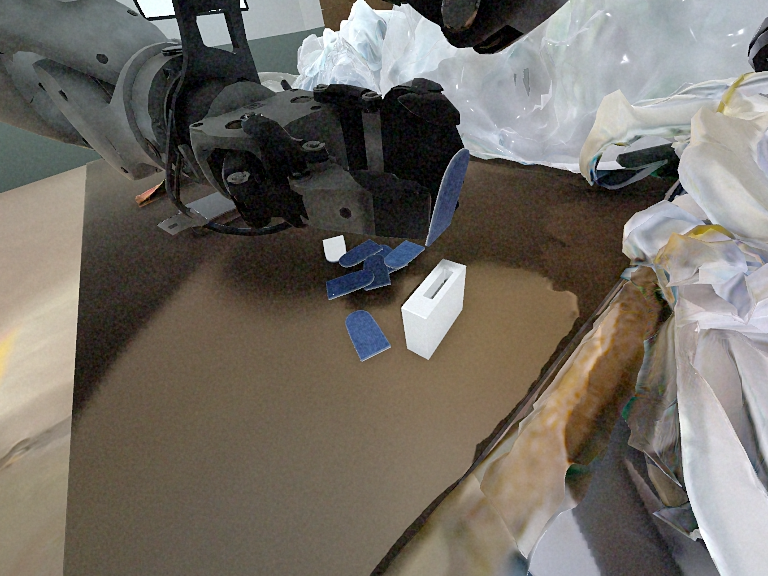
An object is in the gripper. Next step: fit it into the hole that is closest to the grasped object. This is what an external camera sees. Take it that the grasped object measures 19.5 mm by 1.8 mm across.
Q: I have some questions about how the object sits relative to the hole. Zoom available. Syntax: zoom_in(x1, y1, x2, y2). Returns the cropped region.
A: zoom_in(320, 50, 590, 320)
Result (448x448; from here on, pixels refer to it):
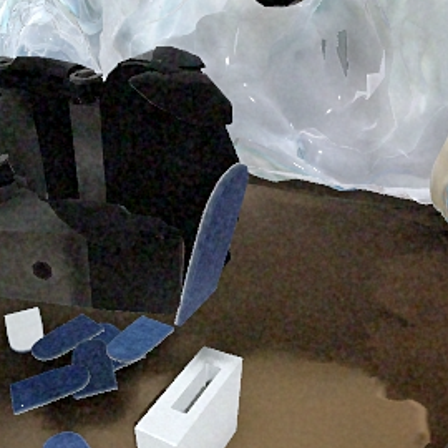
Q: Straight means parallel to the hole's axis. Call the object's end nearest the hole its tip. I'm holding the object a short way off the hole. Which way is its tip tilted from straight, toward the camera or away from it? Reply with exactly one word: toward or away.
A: away
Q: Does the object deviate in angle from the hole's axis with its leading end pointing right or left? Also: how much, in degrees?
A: Left, 12°
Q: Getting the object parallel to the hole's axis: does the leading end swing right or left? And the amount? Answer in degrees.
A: Right, 12°
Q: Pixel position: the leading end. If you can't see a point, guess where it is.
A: [195, 306]
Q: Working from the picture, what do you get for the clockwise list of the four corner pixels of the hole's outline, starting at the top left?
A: [206, 363], [221, 368], [186, 414], [170, 407]
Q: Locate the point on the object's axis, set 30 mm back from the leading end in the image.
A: [225, 200]
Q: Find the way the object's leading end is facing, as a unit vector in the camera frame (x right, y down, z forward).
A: [-0.05, 0.59, 0.80]
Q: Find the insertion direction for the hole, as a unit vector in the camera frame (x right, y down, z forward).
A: [0.14, 0.71, 0.69]
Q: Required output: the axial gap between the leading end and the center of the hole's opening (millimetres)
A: 30 mm
